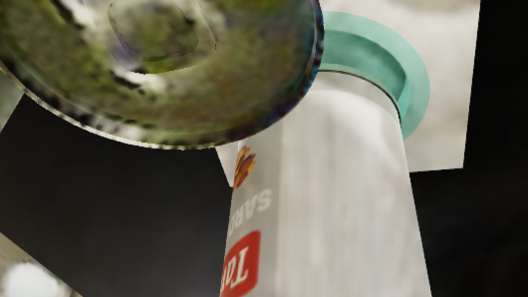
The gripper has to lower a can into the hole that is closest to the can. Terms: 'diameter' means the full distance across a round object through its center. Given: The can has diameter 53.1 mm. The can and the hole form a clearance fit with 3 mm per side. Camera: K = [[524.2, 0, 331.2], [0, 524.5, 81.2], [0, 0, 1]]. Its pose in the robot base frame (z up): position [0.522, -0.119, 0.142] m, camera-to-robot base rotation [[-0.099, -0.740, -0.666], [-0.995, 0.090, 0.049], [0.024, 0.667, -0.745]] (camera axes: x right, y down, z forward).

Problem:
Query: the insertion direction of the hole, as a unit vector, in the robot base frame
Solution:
[0.00, 0.00, -1.00]
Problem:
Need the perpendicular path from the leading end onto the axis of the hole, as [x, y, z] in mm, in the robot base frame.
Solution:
[5.4, -1.0, 0.0]
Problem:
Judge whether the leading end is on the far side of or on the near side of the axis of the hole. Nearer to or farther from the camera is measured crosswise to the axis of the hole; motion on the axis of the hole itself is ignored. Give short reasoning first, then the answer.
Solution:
Leading end at (320, 124), hole at (321, 101)
Gap along the axis ≈ 5.4 mm
Pushed straight in, it lands at (320, 112)
Its miss has a component of 11.6 px to the far side
Scale that way ≈ 2.12 px/mm
Offset = 11.6 / 2.12 = 5.5 mm
Answer: Far side
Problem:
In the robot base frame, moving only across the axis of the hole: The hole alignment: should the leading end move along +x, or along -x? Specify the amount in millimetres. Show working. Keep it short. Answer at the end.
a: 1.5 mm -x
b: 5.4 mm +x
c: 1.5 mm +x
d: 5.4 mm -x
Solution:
Move right ≈ 0.4 mm, along [-0.10, -0.99, 0.00]
Move to the far side ≈ -5.5 mm, along [-0.99, 0.10, 0.00]
x: 0.4 × -0.1 + -5.5 × -0.99 = 5.4 mm
Answer: b
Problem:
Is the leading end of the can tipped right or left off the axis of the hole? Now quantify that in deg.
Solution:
Left, 1°
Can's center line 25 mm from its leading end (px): (322, 185)
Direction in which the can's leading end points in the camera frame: [-0.04, -0.67, 0.74]
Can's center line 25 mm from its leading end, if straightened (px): (320, 185)
